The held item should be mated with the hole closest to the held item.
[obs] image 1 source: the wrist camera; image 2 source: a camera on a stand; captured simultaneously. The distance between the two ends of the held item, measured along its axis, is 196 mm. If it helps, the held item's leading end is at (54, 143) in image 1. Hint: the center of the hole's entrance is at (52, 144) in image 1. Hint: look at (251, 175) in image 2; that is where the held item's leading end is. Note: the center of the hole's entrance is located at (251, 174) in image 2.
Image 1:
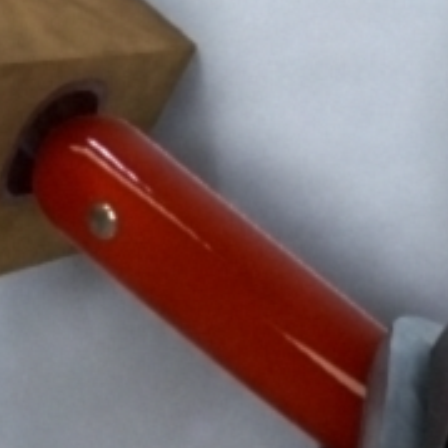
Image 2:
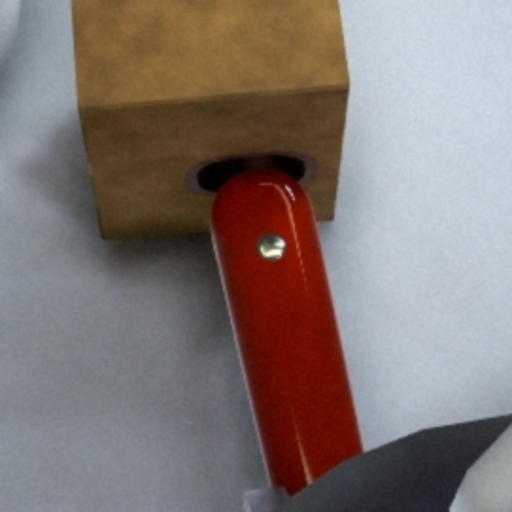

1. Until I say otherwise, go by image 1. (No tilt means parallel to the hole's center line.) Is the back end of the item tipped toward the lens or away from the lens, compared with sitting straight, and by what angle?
Toward the lens, 4°

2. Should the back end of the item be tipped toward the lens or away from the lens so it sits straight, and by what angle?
Away from the lens, 4°

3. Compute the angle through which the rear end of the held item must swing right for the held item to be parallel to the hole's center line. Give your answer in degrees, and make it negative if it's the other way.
-4

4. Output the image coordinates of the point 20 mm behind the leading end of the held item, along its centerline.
(152, 226)

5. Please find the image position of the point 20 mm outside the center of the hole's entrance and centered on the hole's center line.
(145, 237)

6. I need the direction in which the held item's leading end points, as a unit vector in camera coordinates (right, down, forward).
[-0.74, -0.47, 0.49]

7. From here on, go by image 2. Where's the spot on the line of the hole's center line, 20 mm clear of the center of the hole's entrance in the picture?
(262, 281)

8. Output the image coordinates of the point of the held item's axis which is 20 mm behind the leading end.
(275, 280)

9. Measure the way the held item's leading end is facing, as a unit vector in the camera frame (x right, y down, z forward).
[-0.17, -0.88, 0.45]

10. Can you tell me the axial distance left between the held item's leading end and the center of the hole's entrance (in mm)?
0.1

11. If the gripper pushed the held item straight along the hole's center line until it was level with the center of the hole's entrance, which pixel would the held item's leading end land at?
(251, 174)

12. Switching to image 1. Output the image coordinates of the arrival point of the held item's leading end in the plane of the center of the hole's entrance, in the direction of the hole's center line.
(53, 143)
